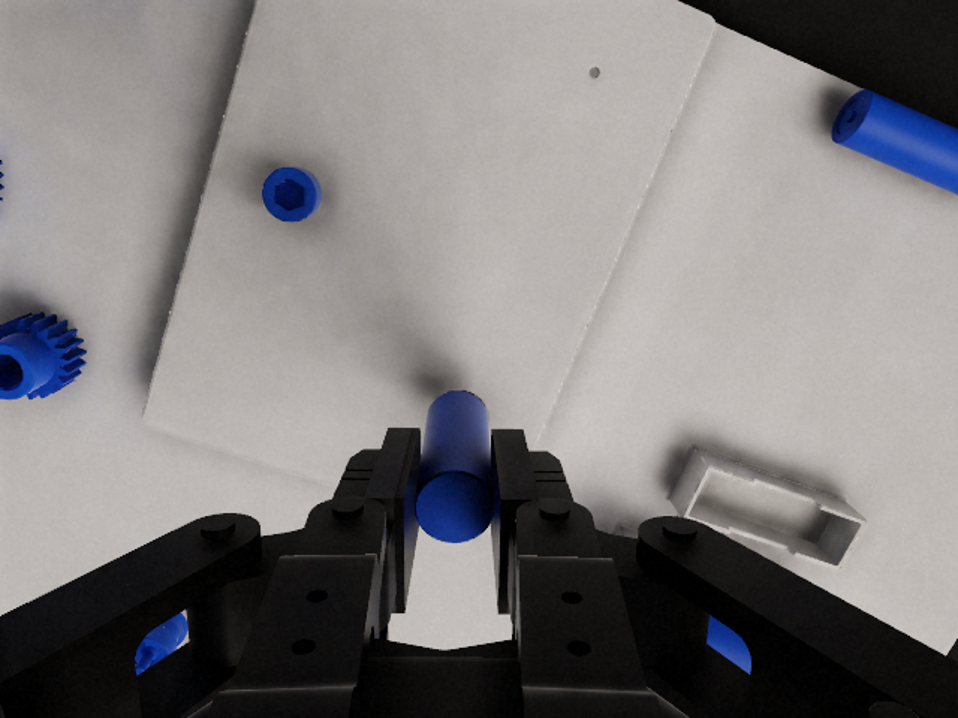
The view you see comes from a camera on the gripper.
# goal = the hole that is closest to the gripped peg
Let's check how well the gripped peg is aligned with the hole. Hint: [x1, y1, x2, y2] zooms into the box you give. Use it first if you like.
[330, 340, 550, 560]
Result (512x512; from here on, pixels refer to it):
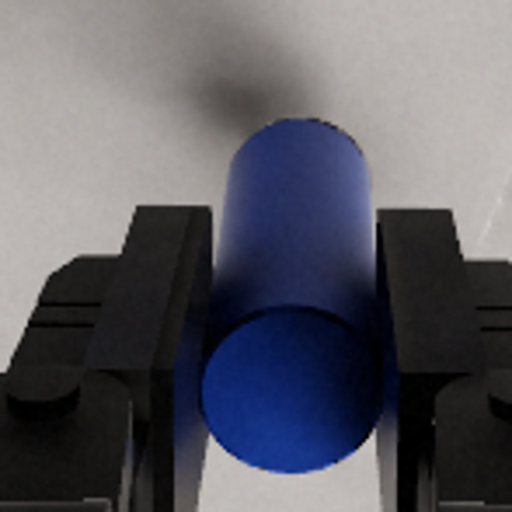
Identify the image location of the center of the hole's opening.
[300, 184]
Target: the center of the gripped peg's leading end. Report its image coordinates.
[298, 184]
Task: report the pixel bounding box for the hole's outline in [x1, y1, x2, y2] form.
[230, 118, 370, 249]
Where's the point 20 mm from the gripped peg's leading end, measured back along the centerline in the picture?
[295, 256]
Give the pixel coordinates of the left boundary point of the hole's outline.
[229, 188]
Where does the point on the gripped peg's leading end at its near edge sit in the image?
[294, 117]
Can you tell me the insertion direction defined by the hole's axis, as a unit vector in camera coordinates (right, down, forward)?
[-0.05, -0.28, 0.96]
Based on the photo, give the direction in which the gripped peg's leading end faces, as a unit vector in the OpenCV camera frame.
[-0.02, -0.28, 0.96]
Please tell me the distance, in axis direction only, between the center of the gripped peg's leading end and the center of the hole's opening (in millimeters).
10.4
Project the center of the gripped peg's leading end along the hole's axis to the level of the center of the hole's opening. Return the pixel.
[296, 153]
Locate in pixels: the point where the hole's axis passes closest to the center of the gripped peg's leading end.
[302, 217]
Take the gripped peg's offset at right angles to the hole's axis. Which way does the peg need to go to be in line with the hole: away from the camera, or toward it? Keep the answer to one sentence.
It needs to go away from the camera.
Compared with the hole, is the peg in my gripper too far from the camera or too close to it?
It's too close to the camera.
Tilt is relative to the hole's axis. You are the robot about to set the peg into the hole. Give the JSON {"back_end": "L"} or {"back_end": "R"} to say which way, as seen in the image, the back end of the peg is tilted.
{"back_end": "L"}
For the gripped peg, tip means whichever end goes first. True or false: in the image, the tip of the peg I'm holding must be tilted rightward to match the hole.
False
